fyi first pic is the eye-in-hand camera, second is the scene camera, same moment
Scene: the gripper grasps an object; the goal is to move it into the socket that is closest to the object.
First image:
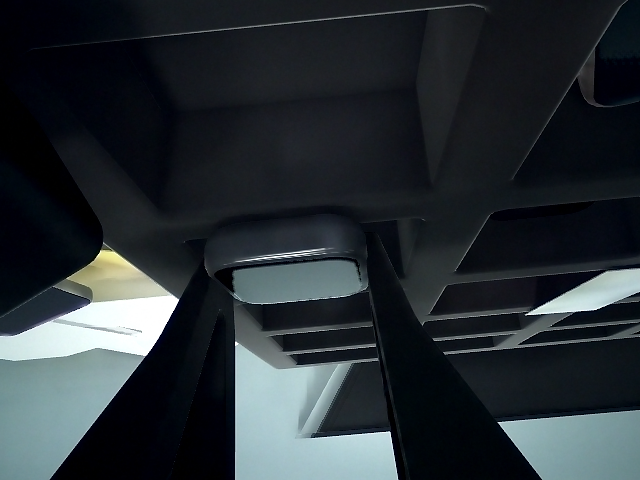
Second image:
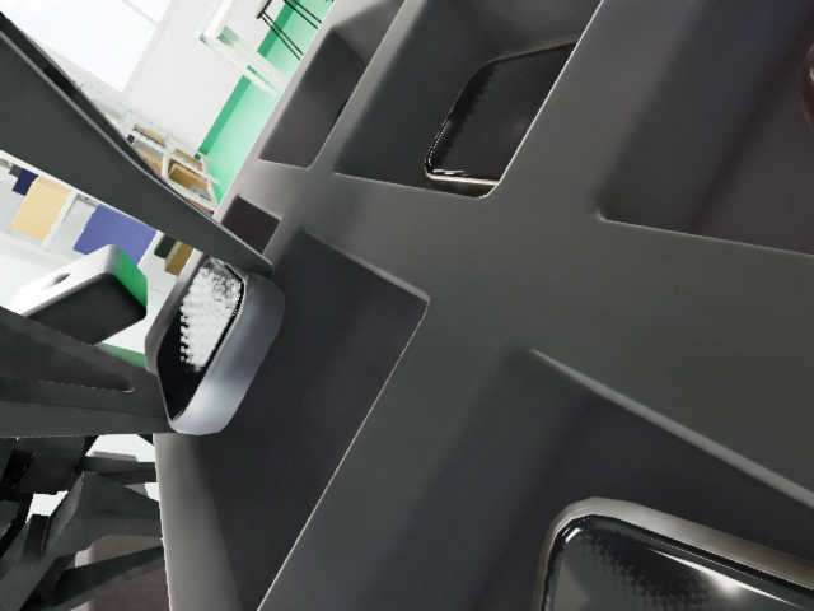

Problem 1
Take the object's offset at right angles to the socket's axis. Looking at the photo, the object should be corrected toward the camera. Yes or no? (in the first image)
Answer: No
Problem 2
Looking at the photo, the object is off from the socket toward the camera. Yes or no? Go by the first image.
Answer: Yes
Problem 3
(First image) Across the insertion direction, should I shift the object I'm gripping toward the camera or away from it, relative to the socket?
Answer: I should shift it away from the camera.
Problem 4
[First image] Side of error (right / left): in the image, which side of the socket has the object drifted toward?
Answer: Left
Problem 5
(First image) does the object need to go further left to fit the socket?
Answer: no
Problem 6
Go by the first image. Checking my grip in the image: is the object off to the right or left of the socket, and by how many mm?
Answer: Left, 5 mm
